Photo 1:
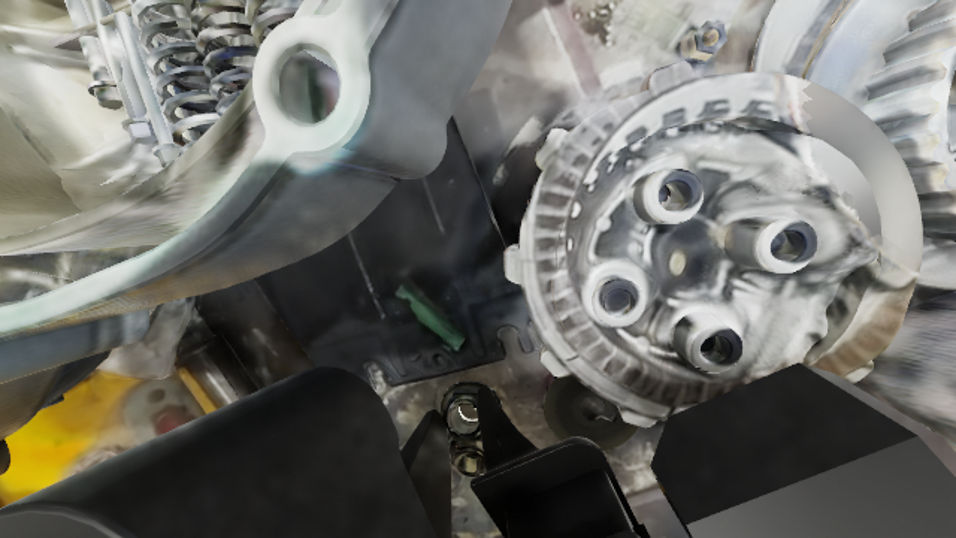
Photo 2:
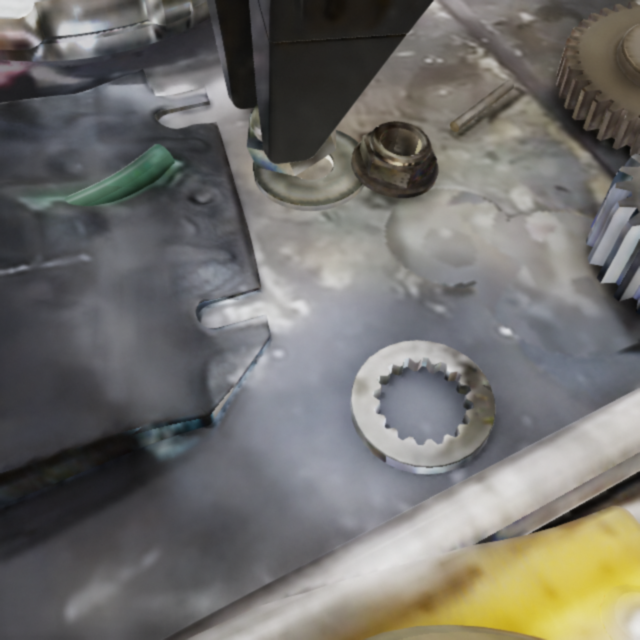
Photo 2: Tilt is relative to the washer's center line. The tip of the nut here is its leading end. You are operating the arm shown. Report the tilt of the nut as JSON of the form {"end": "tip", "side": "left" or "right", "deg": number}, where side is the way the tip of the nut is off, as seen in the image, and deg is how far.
{"end": "tip", "side": "right", "deg": 16}
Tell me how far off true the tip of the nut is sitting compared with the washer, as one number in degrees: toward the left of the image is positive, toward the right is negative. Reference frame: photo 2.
-16°
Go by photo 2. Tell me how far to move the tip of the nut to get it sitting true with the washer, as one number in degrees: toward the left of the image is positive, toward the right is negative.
16°
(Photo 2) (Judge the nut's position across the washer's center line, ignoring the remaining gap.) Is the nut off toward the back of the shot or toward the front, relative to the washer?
Toward the back
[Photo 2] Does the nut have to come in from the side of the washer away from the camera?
Yes
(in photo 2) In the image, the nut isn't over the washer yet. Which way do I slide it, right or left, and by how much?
Right, 3.4 mm
